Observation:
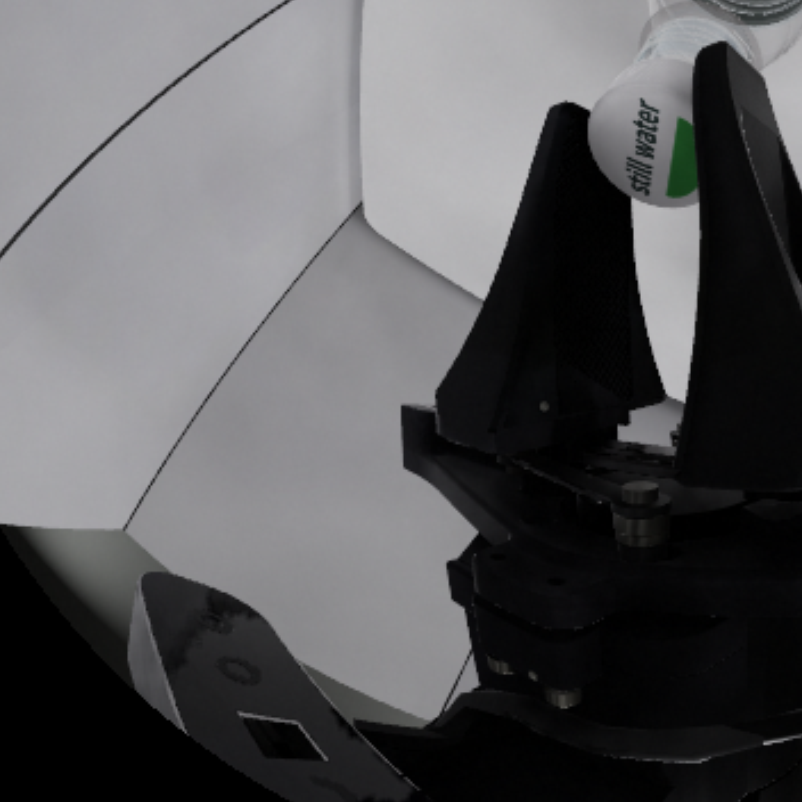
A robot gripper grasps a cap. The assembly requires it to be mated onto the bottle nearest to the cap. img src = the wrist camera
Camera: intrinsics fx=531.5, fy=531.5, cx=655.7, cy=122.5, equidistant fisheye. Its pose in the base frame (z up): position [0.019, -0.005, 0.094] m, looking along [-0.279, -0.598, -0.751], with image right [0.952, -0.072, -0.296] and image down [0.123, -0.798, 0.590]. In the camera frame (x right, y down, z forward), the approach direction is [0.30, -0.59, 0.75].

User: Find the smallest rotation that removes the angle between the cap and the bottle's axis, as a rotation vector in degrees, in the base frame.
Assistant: [6, 3, 0]
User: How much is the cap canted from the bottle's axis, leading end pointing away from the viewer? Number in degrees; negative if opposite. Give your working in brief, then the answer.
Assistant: Leading end at (672, 122)
10 mm back along its center line: (656, 146)
If it were straight, that would be at (659, 150)
The difference has a component of 2.4 px toward the viewer
At about 3.49 px/mm, that's 2.4 / 3.49 = 0.7 mm
Its back end leans asin(0.7 / 10) = 4° that way, so its leading end points away from the viewer
Final answer: +4
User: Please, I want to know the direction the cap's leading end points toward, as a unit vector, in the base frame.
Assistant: [0.06, -0.10, -0.99]
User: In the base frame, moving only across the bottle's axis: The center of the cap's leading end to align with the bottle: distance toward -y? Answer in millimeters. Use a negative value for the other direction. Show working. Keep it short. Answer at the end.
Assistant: Move to the right ≈ -0.6 mm, along [0.92, -0.39, 0.00]
Move away from the viewer ≈ -2.3 mm, along [-0.39, -0.92, 0.00]
y: -0.6 × -0.39 + -2.3 × -0.92 = 2.4 mm
Final answer: -2.4
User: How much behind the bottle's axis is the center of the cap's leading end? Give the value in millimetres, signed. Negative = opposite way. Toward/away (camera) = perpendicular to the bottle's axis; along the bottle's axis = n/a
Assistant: +2.3
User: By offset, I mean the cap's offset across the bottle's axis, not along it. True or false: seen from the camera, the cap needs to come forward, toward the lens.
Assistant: True
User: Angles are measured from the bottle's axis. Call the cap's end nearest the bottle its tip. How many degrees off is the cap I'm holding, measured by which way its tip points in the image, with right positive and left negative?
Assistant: 5°
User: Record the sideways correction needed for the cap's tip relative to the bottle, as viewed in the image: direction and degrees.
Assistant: Left, 5°
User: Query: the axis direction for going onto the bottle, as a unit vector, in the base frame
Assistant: [0.00, 0.00, -1.00]
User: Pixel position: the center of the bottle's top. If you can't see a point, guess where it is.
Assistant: (681, 97)
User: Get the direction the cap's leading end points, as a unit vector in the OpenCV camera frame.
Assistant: [0.35, -0.50, 0.79]
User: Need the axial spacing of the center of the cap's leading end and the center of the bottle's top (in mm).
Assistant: 6.3
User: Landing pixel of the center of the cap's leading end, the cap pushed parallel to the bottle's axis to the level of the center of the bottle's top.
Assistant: (679, 106)
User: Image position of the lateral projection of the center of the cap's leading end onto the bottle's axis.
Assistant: (673, 113)
